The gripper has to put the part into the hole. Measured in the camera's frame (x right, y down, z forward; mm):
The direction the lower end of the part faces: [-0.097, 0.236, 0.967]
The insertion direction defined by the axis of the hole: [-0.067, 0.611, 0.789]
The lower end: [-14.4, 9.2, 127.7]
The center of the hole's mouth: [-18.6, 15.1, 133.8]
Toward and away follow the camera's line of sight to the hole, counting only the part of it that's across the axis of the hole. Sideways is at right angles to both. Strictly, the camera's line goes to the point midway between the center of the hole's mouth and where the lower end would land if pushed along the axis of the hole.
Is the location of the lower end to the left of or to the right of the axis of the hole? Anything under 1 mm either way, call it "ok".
right
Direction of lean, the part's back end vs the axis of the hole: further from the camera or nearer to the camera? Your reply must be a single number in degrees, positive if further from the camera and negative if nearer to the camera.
-24
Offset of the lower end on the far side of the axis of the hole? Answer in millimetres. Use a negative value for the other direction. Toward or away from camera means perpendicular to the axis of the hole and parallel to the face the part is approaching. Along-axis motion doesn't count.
0.5
